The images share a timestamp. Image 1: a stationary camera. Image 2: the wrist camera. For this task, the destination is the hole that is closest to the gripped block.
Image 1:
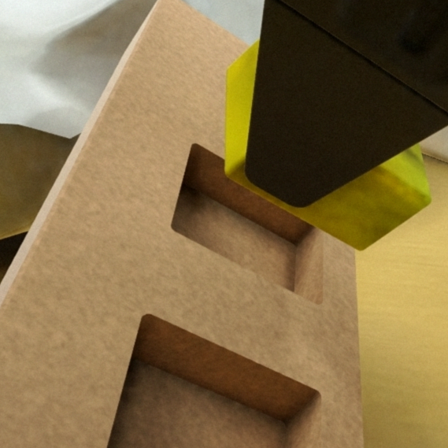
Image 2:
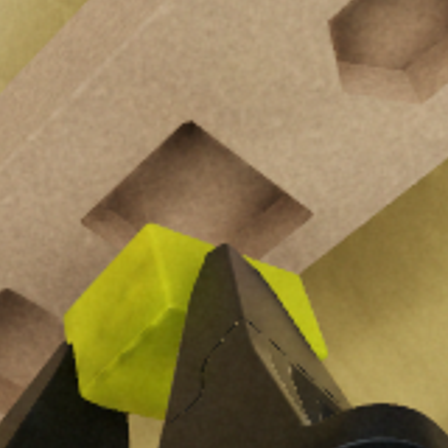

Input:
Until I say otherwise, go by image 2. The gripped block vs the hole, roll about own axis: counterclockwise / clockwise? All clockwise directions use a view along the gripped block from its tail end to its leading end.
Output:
counterclockwise
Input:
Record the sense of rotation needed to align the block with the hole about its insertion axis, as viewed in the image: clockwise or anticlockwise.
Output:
clockwise
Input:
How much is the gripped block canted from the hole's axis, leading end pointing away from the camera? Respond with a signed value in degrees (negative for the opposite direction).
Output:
-9
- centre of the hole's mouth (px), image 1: (255, 221)
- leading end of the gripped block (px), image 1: (293, 162)
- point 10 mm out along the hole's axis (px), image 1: (283, 189)
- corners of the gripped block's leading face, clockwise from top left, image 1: (223, 69), (348, 151), (361, 254), (219, 176)
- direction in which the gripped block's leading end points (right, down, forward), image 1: [-0.72, 0.51, 0.46]
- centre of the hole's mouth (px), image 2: (197, 217)
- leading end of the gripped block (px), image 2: (179, 293)
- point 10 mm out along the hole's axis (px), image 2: (205, 253)
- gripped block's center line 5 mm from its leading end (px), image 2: (184, 317)
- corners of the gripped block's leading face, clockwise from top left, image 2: (147, 217), (302, 272), (206, 357), (57, 314)
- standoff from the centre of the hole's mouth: 19 mm
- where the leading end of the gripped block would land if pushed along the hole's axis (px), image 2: (166, 222)
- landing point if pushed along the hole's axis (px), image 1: (237, 227)
